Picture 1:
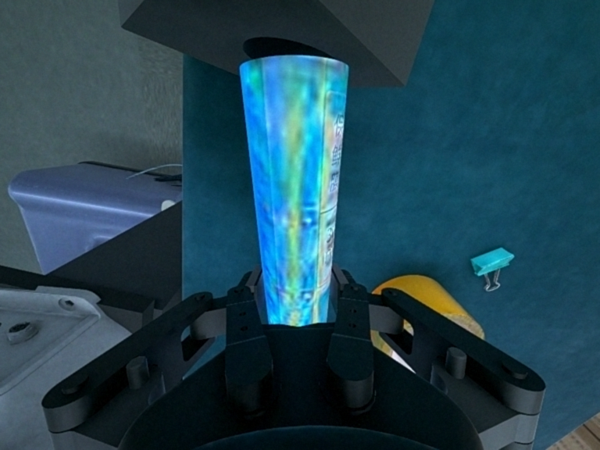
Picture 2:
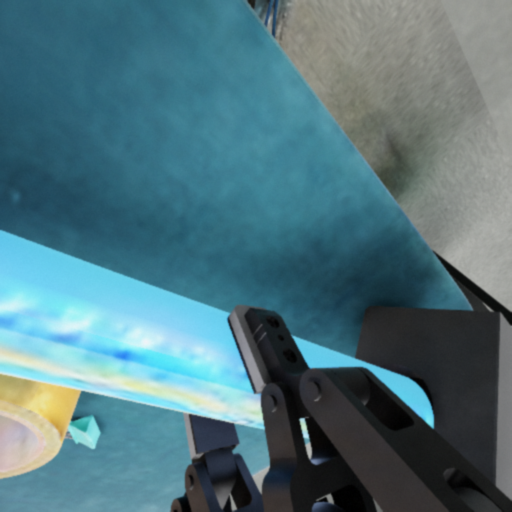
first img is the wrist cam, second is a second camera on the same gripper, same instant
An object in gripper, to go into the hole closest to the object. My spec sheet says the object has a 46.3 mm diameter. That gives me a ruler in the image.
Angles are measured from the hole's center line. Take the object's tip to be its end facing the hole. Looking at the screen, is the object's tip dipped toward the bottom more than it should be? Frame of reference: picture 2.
No
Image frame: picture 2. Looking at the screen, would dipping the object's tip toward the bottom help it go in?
Yes
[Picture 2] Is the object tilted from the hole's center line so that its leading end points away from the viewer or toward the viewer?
toward
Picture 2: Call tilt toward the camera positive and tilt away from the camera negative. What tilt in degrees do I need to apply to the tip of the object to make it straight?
-10°
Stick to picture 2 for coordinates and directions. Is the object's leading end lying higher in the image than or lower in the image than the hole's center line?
lower
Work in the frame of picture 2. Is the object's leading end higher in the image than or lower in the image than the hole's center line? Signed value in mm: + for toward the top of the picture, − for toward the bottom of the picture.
-6
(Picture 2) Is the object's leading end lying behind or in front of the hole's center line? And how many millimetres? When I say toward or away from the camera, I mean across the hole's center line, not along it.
7 mm in front
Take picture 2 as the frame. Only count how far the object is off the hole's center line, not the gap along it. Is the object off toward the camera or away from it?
toward
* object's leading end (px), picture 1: (294, 69)
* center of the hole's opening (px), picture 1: (295, 63)
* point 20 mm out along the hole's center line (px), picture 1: (287, 111)
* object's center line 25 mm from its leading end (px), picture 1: (295, 132)
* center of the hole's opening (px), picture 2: (393, 400)
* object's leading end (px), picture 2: (397, 413)
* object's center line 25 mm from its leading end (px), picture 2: (369, 405)
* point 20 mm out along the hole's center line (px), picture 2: (378, 393)
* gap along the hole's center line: 4 mm
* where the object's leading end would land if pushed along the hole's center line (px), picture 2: (400, 415)
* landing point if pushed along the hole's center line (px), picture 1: (296, 56)
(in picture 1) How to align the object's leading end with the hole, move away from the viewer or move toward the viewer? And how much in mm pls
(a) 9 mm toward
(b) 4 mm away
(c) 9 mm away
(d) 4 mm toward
c
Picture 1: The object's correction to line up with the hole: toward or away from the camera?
Away
